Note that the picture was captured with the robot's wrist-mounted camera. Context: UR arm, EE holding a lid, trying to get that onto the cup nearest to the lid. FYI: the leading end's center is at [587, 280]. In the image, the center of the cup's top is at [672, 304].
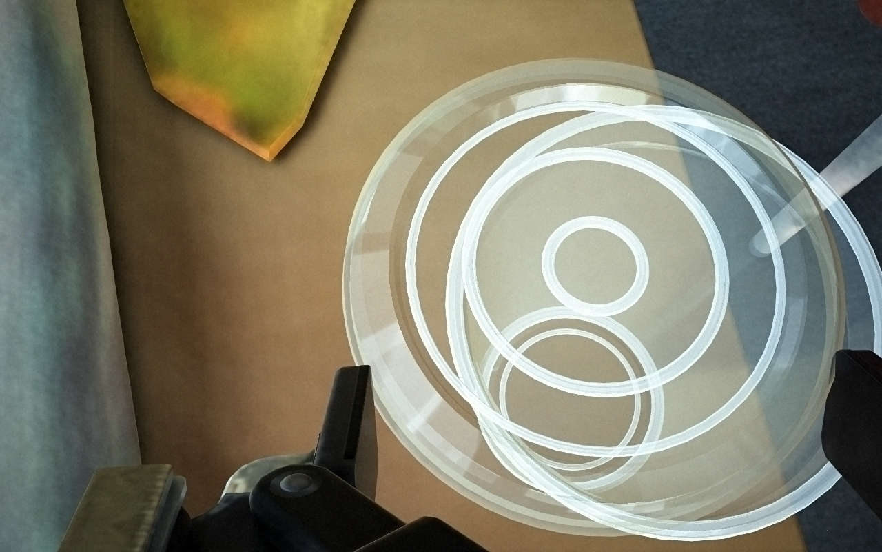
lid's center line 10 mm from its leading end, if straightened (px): [598, 264]
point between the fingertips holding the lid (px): [588, 376]
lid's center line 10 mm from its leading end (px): [597, 261]
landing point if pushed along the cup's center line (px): [580, 290]
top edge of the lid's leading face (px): [573, 73]

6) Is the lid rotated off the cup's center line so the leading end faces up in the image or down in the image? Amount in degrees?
down, 4°

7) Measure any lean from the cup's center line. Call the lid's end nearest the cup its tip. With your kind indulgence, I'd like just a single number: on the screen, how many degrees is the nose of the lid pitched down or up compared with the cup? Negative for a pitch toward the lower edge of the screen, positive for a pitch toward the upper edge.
-4°

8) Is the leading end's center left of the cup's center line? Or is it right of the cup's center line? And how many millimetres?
left, 18.7 mm

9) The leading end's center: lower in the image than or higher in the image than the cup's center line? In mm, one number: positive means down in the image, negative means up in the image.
-2.8

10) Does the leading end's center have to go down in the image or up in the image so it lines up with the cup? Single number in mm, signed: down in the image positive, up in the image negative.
2.8
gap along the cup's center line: 7.3 mm
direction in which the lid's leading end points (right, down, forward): [-0.02, 0.36, 0.93]

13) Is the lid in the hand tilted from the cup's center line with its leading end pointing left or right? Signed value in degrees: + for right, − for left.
1

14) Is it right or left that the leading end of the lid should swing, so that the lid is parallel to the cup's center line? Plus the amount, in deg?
left, 1°
